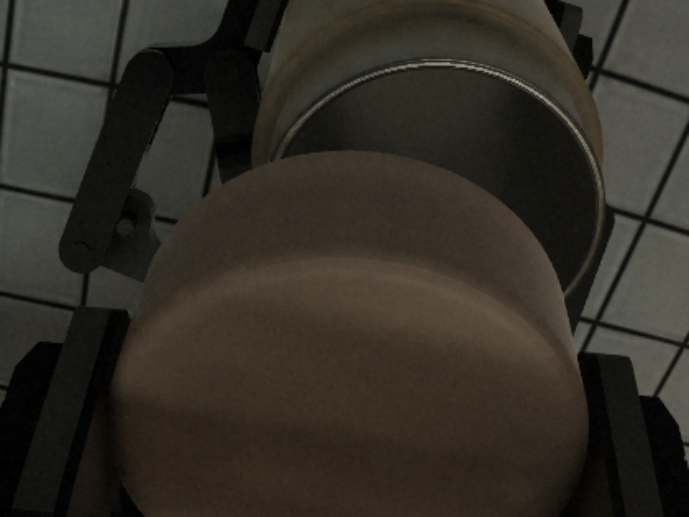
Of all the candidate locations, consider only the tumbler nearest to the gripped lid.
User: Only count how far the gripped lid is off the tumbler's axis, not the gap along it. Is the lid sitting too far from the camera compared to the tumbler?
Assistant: Yes

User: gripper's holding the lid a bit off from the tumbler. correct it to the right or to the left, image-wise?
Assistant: to the right

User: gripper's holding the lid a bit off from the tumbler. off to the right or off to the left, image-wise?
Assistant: to the left

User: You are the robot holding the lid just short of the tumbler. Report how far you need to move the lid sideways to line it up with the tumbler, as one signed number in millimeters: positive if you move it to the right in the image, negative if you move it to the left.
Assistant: +13.3 mm
